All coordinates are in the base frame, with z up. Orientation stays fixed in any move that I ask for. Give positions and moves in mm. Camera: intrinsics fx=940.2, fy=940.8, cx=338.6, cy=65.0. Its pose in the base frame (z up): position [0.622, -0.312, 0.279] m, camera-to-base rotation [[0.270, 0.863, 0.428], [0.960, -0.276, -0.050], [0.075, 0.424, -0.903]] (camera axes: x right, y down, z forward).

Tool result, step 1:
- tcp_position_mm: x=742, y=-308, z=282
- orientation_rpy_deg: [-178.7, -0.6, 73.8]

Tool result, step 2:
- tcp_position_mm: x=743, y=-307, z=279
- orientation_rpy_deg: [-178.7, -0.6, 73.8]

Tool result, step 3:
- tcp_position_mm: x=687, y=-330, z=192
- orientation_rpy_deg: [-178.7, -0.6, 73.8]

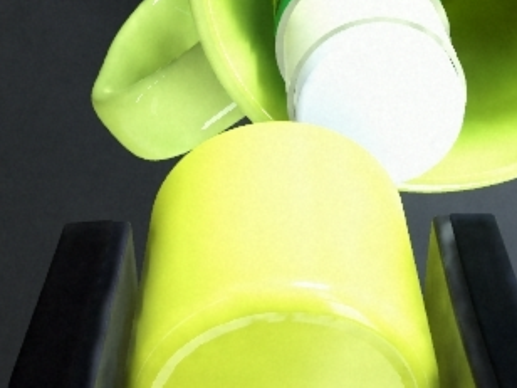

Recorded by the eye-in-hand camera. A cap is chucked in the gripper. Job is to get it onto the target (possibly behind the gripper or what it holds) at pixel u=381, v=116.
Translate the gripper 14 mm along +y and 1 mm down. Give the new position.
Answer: x=687, y=-316, z=191
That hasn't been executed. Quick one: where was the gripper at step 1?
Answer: x=742, y=-308, z=282
